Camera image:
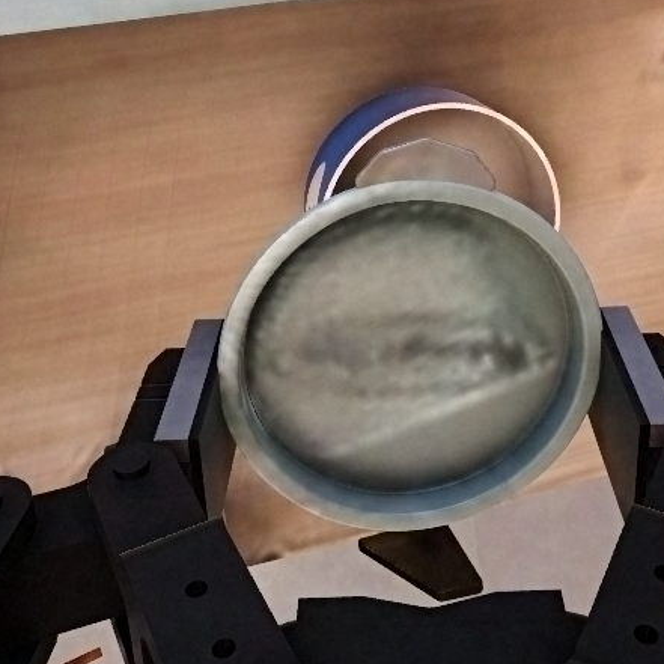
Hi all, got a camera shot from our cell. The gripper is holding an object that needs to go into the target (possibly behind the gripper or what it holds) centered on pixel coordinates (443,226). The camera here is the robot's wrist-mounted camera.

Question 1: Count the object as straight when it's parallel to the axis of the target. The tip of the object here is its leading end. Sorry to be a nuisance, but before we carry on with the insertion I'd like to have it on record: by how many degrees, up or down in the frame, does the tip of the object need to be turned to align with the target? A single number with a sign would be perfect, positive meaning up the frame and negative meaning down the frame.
-3°
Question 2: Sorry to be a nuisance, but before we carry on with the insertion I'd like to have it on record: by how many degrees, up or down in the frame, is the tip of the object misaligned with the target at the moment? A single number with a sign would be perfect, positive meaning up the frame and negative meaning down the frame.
+3°
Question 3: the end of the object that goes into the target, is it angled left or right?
right
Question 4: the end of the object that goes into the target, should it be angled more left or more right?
left
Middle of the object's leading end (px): [408, 342]
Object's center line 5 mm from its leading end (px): [412, 356]
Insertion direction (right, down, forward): [-0.24, -0.22, 0.95]
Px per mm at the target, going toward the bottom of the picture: 3.9
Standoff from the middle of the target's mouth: 63.9 mm
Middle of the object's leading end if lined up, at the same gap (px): [545, 333]
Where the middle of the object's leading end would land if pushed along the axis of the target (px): [339, 230]
